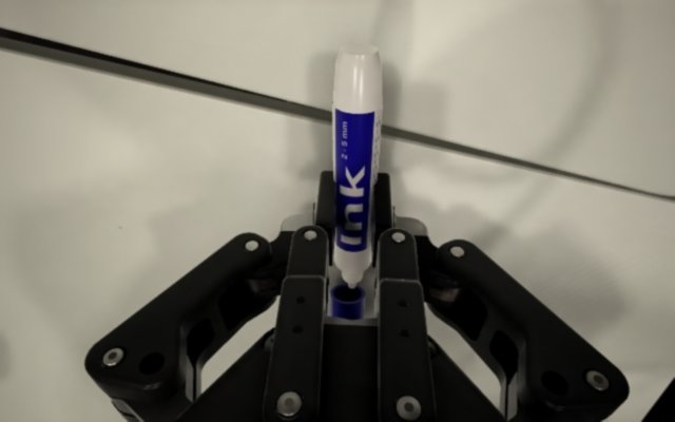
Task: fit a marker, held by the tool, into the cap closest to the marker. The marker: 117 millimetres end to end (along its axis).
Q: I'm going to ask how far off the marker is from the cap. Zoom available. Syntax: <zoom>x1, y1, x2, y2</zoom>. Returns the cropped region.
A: <zoom>270, 190, 410, 330</zoom>
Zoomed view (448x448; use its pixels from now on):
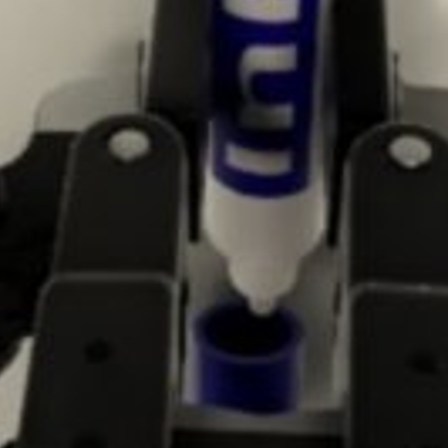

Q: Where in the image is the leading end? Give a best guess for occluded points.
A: (261, 305)

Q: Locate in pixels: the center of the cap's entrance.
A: (248, 330)

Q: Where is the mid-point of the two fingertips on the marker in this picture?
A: (271, 3)

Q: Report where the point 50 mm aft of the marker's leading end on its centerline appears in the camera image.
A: (270, 61)

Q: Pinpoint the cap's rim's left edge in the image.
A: (202, 328)

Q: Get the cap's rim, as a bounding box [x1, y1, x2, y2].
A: [203, 304, 293, 357]

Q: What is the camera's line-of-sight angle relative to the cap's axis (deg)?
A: 55 deg

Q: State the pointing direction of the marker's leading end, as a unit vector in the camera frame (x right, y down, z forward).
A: [0.00, 0.78, 0.63]

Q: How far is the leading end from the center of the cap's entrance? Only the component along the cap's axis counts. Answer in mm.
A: 7 mm

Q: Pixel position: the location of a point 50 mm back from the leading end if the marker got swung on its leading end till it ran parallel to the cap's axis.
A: (272, 13)

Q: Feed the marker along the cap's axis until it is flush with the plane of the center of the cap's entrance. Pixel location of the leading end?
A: (260, 339)

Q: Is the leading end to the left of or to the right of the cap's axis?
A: right

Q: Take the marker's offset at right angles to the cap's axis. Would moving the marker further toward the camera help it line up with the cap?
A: No

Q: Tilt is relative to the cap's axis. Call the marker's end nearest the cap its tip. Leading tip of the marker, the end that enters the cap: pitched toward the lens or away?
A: Away

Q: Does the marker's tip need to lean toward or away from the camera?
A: It needs to lean toward the camera.
